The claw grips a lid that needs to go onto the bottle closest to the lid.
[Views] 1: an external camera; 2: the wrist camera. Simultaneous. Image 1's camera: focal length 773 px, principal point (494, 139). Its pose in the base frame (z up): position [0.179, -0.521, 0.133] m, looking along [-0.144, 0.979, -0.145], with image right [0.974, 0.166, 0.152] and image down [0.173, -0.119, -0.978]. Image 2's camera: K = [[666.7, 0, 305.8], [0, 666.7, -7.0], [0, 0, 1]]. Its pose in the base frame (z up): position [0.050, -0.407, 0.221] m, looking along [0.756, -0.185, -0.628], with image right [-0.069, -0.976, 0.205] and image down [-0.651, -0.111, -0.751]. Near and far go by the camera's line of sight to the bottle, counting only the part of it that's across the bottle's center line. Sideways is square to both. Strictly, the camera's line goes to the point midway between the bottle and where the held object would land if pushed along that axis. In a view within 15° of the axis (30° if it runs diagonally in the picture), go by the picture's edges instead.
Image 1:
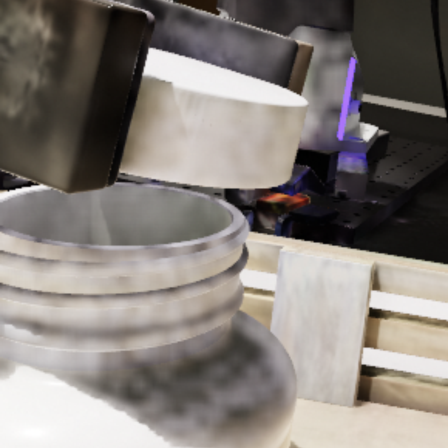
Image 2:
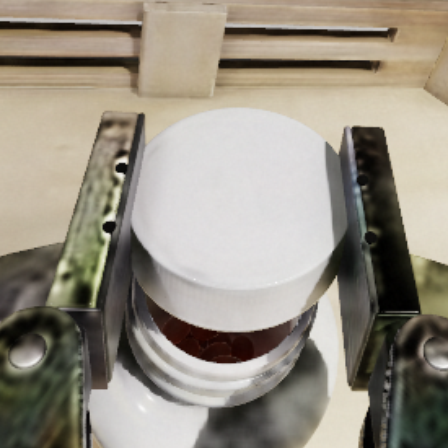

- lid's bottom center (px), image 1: (148, 144)
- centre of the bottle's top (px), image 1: (121, 211)
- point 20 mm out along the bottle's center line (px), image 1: (133, 74)
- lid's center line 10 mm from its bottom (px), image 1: (166, 76)
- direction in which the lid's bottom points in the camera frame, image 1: [-0.28, 0.96, 0.08]
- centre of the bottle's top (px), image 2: (227, 274)
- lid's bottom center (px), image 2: (237, 227)
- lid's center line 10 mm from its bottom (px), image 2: (241, 191)
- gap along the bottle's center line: 10.6 mm
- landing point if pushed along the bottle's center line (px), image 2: (230, 256)
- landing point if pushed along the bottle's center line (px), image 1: (142, 217)
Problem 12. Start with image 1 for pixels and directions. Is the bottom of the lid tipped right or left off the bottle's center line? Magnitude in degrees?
left, 8.4°
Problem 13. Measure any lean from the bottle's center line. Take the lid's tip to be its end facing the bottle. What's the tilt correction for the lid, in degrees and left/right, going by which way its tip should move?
8.4° right
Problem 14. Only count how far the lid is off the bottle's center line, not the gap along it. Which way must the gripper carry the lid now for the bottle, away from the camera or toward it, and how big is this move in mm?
Away from the camera, 2.3 mm.
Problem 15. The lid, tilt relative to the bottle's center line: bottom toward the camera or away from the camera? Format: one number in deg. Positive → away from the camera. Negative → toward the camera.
-0.1
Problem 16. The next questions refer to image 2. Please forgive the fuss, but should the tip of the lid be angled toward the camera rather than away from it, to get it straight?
No
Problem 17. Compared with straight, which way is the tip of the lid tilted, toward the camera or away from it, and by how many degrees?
Toward the camera, 5.8°
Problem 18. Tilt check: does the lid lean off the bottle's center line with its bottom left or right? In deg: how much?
right, 6.2°
